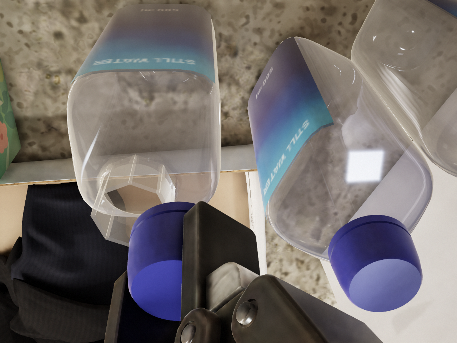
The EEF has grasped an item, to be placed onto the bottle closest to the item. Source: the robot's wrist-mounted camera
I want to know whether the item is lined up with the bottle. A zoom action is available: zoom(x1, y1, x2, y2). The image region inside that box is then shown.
zoom(90, 40, 370, 320)
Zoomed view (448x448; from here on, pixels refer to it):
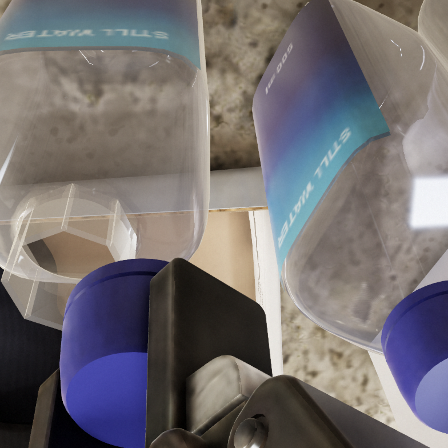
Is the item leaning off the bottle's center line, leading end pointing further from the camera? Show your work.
Leading end at (146, 317)
20 mm back along its center line: (138, 396)
If it were straight, that would be at (143, 387)
The difference has a component of 10.5 px further from the camera
At about 4.38 px/mm, that's 10.5 / 4.38 = 2.4 mm
Its rear end leans asin(2.4 / 20) = 7° that way, so its leading end points nearer to the camera
So: no
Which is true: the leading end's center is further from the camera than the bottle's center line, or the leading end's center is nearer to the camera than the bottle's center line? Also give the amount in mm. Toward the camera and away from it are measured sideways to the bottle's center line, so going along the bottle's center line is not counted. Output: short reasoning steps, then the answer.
Leading end at (146, 317), bottle at (67, 281)
Gap along the axis ≈ 8.3 mm
Pushed straight on, it lands at (148, 293)
Its miss has a component of 3.3 px further from the camera
Scale that way ≈ 4.08 px/mm
Offset = 3.3 / 4.08 = 0.8 mm
So: further, 0.8 mm
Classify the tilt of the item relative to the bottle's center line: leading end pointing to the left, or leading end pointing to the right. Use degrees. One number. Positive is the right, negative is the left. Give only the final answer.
1
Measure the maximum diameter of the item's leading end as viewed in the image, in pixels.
162 px
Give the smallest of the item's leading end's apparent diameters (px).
119 px
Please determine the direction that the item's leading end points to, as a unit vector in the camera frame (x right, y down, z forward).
[0.00, -0.59, 0.81]
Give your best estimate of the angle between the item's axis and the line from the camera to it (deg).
44°
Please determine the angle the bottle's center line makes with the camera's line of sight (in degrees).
35°
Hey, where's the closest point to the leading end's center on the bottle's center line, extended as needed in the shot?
(62, 305)
